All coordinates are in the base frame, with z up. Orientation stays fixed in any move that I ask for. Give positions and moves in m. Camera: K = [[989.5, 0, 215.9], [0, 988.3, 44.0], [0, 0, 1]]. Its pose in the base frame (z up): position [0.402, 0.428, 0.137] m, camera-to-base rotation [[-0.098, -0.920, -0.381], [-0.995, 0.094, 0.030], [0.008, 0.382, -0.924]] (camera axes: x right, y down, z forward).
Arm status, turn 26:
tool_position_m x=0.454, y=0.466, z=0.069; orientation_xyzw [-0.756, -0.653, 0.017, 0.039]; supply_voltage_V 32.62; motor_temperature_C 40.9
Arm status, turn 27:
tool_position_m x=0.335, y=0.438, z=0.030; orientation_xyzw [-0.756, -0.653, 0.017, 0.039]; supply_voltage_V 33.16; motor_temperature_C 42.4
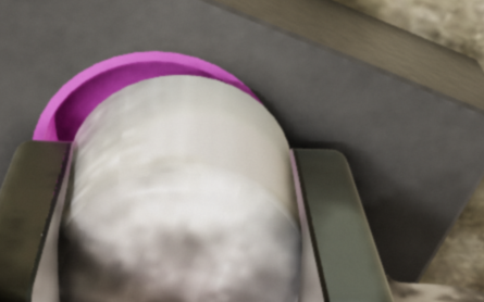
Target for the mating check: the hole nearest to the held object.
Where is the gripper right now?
x=0.335, y=0.438, z=0.030

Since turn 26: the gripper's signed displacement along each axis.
x=-0.119, y=-0.028, z=-0.039

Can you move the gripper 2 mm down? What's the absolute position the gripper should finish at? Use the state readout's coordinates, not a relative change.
x=0.335, y=0.438, z=0.028
